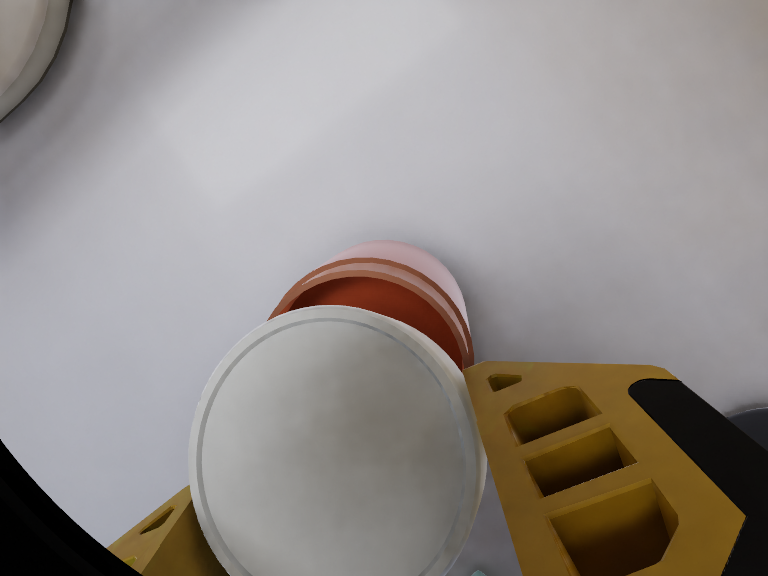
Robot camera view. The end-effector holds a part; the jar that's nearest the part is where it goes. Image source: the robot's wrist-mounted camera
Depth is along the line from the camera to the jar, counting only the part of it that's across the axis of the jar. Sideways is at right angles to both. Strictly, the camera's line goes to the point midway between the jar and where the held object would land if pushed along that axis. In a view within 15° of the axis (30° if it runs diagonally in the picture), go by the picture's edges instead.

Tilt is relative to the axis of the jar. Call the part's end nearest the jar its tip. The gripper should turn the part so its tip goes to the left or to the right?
So the tip goes to the left.
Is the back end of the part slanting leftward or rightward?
It slants leftward.
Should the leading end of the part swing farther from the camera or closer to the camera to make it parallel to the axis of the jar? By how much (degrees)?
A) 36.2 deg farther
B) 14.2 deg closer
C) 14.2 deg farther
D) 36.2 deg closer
B
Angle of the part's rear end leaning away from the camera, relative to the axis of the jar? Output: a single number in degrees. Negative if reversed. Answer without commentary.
-14.2
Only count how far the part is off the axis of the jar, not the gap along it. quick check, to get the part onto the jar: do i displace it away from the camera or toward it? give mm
toward the camera, 9.2 mm
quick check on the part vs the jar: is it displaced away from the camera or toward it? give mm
away from the camera, 9.2 mm
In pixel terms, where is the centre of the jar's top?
(360,378)
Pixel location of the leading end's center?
(349,447)
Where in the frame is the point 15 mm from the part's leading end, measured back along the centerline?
(322,460)
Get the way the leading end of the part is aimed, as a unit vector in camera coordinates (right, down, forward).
[0.25, 0.13, 0.96]
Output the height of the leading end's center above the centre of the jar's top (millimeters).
13.2 mm
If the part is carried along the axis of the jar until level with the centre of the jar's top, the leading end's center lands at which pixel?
(359,419)
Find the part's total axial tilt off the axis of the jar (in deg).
20.2 deg
